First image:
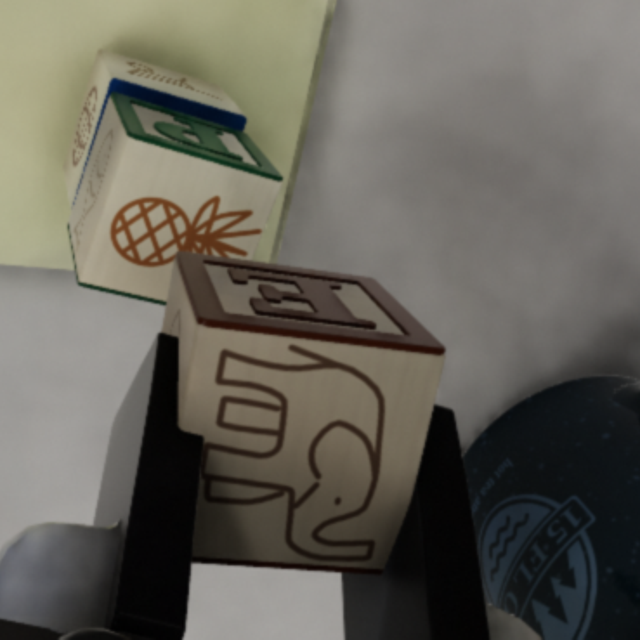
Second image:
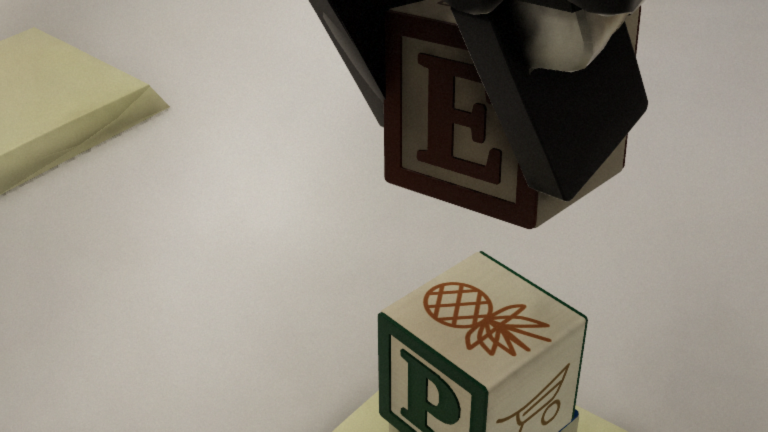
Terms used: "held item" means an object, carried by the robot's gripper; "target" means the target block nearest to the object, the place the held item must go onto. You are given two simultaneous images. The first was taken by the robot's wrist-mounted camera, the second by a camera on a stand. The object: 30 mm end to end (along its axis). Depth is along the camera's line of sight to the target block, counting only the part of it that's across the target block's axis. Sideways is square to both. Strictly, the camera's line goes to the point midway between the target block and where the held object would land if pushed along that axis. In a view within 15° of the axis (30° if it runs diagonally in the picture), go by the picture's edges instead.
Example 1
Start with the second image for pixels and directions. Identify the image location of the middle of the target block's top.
[482, 314]
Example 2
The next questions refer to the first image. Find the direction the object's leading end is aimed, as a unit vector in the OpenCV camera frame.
[-0.18, -0.23, 0.96]
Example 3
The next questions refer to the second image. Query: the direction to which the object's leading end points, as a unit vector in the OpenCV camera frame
[0.01, 0.90, 0.44]
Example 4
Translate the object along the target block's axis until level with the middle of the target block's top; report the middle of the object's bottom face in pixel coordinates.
[493, 338]
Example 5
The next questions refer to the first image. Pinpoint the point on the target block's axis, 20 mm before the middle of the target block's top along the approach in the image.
[204, 279]
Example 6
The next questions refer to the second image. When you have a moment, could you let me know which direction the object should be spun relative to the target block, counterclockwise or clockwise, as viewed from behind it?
Clockwise
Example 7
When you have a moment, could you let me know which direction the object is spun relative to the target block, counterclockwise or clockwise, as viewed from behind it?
Counterclockwise
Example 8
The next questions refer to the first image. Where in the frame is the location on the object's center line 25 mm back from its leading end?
[293, 437]
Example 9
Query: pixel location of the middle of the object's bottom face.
[258, 360]
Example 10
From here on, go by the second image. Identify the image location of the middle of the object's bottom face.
[505, 176]
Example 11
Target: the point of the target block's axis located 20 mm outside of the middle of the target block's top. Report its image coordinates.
[487, 233]
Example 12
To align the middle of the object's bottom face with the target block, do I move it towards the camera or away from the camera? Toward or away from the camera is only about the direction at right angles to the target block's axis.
Away
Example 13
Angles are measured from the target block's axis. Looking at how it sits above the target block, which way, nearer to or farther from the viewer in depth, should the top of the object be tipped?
Toward the viewer
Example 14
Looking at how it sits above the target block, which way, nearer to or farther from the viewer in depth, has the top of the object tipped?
Away from the viewer
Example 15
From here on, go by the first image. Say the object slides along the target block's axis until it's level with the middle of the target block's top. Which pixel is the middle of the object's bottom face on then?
[207, 257]
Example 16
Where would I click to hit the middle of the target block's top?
[182, 232]
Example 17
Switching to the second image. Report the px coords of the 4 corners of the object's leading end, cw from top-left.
[383, 182], [482, 131], [625, 170], [533, 232]
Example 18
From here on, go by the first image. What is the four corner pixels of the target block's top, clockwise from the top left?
[128, 131], [286, 178], [229, 321], [75, 286]
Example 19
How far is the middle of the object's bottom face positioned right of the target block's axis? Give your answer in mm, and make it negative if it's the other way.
2.1
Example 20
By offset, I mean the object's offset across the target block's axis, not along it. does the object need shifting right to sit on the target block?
no
